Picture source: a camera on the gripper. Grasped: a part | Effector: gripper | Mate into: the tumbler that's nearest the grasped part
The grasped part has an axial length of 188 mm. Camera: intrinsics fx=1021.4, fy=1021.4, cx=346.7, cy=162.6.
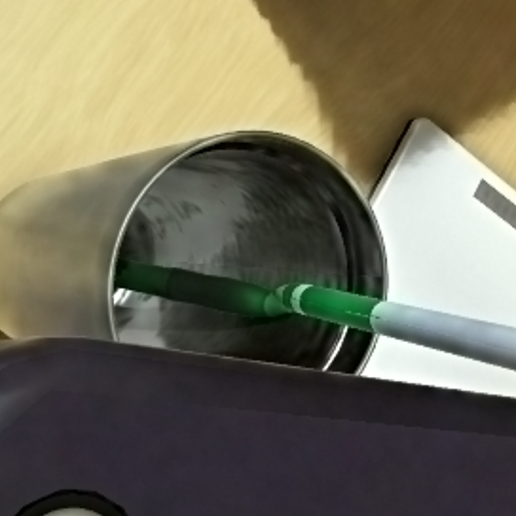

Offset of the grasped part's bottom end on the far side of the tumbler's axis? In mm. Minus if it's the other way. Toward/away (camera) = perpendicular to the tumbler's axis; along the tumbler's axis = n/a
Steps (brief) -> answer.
Leading end at (275, 292), tumbler at (258, 285)
Gap along the axis ≈ 2.2 mm
Pushed straight in, it lands at (271, 291)
Its miss has a component of 13.6 px further from the camera
Scale that way ≈ 3.49 px/mm
Offset = 13.6 / 3.49 = 3.9 mm
Final answer: +3.9
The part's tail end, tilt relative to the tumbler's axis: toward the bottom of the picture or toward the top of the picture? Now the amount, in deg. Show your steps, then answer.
Leading end at (275, 292)
50 mm back along its center line: (370, 314)
If it were straight, that would be at (380, 307)
The difference has a component of 8.8 px toward the bottom of the picture
At about 4.73 px/mm, that's 8.8 / 4.73 = 1.9 mm
Its tail end leans asin(1.9 / 50) = 2° that way, so its leading end points toward the top of the picture
Final answer: 2° down
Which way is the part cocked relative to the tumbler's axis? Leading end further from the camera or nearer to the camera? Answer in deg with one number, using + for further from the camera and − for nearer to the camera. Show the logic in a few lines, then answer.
If it were straight, the part would be seen about 27° from end-on
It's seen about 24° from end-on
Its tail end leans 27 - 24 = 3° nearer to the camera, so its leading end points further from the camera
Final answer: +3
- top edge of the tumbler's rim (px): (280, 139)
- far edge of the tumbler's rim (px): (383, 303)
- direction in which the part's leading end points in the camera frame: [-0.47, 0.02, 0.88]
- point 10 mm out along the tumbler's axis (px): (276, 288)
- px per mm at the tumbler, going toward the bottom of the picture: 3.9
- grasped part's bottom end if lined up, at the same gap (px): (262, 286)
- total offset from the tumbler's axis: 4.0 mm
